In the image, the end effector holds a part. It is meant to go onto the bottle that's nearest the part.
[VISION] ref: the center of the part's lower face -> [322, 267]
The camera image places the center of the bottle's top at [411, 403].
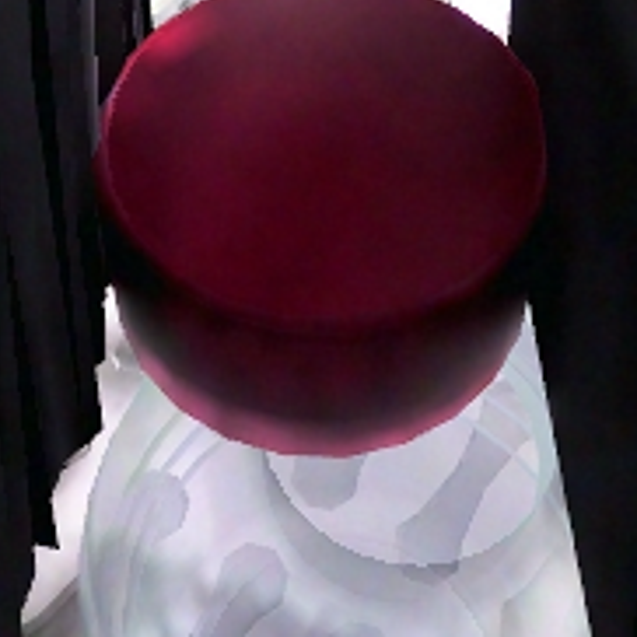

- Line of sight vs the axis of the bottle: 20°
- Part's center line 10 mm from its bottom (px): [324, 170]
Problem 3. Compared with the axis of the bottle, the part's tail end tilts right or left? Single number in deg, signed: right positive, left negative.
-1
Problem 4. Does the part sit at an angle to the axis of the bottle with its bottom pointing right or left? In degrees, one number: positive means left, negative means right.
-1
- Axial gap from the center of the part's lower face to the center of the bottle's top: 18.3 mm
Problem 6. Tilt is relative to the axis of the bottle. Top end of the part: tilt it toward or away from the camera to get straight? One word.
toward
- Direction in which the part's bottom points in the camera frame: [-0.02, 0.69, 0.72]
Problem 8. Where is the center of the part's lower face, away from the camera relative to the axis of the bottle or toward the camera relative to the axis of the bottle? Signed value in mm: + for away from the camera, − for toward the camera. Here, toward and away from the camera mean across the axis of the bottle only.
1.2
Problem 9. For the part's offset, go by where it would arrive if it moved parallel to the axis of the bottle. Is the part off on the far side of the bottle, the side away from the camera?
Yes
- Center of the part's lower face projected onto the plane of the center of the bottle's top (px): [318, 376]
